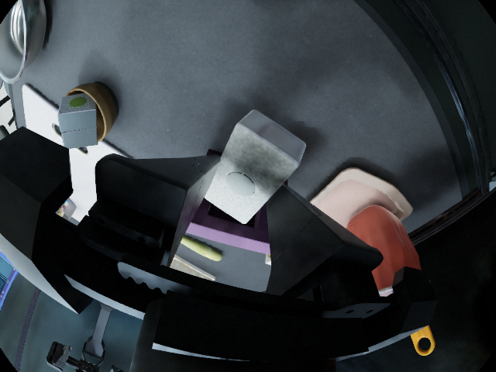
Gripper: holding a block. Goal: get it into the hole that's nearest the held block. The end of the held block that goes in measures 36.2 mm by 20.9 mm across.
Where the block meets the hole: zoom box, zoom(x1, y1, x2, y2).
zoom(110, 80, 300, 270)
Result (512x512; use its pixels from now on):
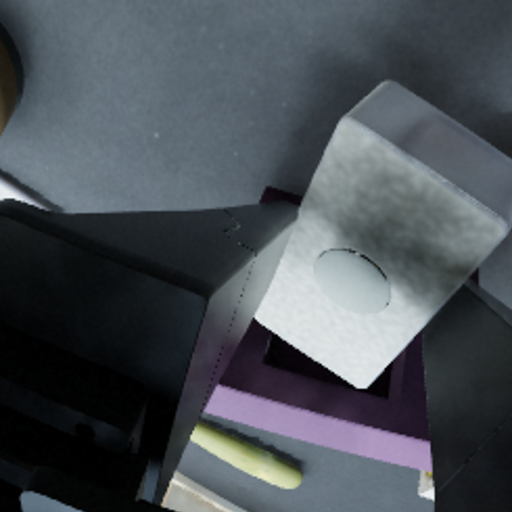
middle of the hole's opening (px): (338, 347)
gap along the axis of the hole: 12 mm
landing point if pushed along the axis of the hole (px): (315, 353)
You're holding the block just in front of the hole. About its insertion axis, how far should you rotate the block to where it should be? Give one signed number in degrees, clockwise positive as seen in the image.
-16°
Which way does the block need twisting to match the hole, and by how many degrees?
Counterclockwise, 16°
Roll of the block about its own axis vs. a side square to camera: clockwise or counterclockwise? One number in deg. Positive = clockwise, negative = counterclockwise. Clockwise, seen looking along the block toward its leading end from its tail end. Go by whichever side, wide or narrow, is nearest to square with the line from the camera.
1
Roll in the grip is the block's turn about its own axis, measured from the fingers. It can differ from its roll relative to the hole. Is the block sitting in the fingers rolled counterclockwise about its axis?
no
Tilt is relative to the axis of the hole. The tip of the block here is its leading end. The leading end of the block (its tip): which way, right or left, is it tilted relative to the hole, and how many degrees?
Left, 8°
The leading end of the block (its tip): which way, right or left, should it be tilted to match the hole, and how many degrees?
Right, 8°
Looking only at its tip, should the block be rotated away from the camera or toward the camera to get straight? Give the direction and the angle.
Toward the camera, 3°
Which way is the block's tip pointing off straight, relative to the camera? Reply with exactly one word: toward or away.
away
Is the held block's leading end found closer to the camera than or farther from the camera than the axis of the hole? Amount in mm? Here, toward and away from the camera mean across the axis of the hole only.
closer, 5 mm
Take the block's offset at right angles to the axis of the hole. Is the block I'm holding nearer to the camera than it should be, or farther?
It's nearer than it should be.
